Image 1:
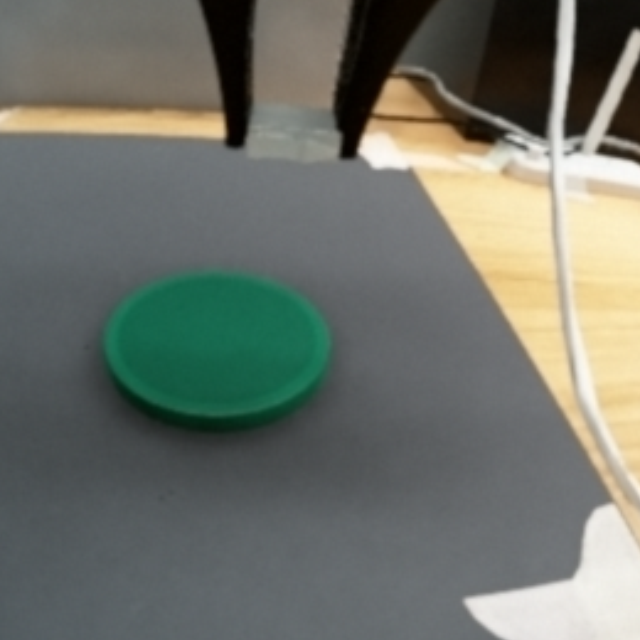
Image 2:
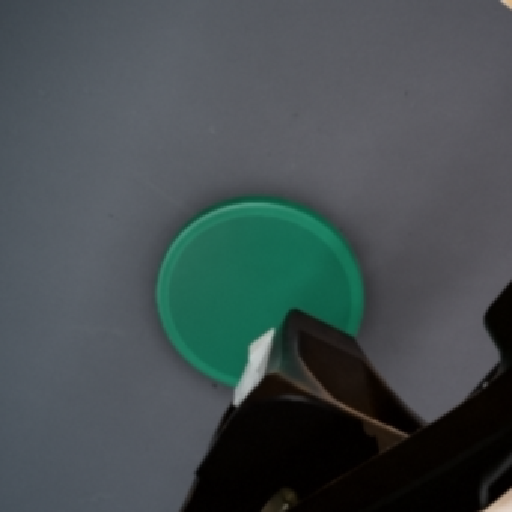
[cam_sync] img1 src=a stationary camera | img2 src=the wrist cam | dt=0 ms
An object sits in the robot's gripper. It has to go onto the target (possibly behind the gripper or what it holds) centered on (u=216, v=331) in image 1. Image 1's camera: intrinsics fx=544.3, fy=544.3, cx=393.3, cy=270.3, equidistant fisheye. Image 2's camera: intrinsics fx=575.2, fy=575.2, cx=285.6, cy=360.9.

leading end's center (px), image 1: [291, 145]
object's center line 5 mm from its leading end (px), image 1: [293, 129]
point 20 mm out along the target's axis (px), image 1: [216, 287]
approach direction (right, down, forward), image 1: [-0.18, 0.85, 0.49]
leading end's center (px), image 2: [294, 373]
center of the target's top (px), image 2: [259, 305]
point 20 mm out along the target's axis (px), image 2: [256, 328]
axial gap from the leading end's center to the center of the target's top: 76.1 mm
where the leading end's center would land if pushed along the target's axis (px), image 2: [297, 270]
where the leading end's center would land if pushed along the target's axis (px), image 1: [273, 343]

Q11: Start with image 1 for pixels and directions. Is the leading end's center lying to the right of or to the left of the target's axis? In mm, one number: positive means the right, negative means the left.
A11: 21.6

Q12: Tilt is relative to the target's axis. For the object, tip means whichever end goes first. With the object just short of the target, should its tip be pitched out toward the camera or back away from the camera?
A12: Out toward the camera

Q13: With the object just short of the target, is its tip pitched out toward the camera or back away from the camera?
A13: Back away from the camera

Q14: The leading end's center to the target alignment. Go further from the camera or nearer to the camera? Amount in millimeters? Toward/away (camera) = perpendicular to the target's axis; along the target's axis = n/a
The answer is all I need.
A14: further, 5.9 mm
